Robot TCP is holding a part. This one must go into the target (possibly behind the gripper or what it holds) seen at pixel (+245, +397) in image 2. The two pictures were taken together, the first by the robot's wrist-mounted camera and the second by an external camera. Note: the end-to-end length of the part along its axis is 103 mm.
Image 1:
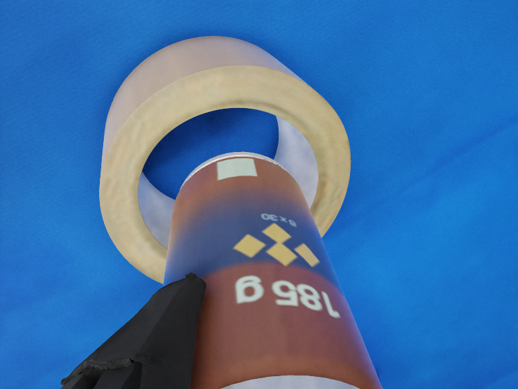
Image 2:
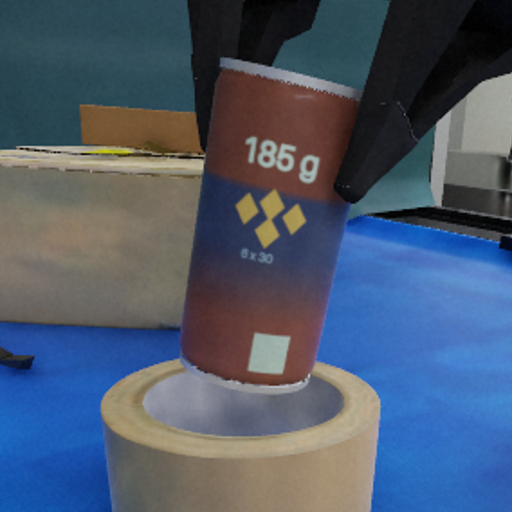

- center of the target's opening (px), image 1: [233, 192]
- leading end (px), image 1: [239, 209]
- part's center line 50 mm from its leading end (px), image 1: [250, 294]
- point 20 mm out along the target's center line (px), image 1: [244, 218]
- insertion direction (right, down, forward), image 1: [-0.27, -0.49, 0.83]
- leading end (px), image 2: [245, 367]
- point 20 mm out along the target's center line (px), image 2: [244, 348]
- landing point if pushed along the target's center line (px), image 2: [245, 396]
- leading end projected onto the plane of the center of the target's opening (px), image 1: [232, 195]

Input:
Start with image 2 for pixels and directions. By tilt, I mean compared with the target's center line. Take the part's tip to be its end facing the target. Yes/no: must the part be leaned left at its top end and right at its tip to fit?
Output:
yes

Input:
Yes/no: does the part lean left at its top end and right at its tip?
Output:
no

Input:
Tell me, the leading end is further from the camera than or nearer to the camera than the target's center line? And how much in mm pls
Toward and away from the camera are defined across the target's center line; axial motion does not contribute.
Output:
further, 1 mm

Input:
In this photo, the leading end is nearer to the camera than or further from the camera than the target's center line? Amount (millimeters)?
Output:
further, 1 mm

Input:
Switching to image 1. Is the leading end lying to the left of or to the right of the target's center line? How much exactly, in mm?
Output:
left, 1 mm

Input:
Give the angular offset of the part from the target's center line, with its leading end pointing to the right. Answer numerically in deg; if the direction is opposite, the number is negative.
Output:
9

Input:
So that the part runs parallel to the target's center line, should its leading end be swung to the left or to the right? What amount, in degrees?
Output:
left, 9°
